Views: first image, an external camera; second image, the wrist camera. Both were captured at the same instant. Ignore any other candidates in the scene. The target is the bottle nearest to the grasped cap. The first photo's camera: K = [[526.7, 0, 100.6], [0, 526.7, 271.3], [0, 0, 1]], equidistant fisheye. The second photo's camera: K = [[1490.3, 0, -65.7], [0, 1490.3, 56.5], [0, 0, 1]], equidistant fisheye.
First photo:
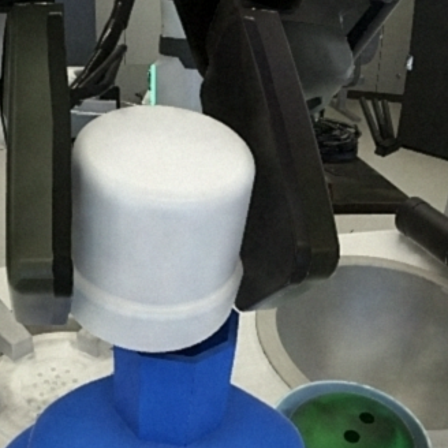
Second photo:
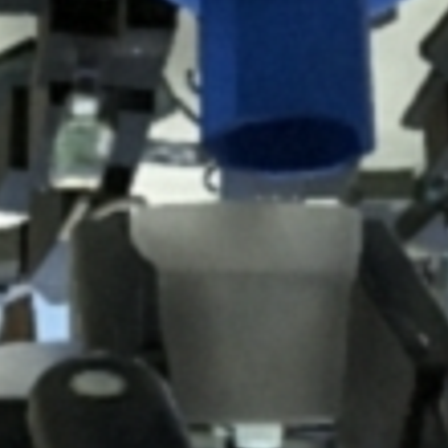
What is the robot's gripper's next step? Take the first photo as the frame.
Tilt the grasped cap's tail end 5 deg to the left and 13 deg away from the viewer, pivoting on its leading end. Move the grasped cap 5 mm to the right and 2 mm away from the viewer. Then guide it straight on.
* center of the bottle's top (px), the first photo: [178, 319]
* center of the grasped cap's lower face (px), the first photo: [147, 281]
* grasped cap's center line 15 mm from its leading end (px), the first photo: [158, 198]
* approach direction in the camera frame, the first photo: [0.03, 0.84, 0.54]
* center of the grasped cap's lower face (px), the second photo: [245, 212]
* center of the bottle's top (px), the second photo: [289, 146]
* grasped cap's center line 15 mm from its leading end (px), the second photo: [244, 348]
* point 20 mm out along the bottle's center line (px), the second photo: [291, 319]
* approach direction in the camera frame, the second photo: [0.07, -0.90, 0.42]
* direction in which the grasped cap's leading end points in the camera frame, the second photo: [0.03, -0.98, 0.20]
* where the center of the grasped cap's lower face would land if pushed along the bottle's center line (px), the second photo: [245, 145]
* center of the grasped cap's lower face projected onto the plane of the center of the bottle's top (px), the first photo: [146, 324]
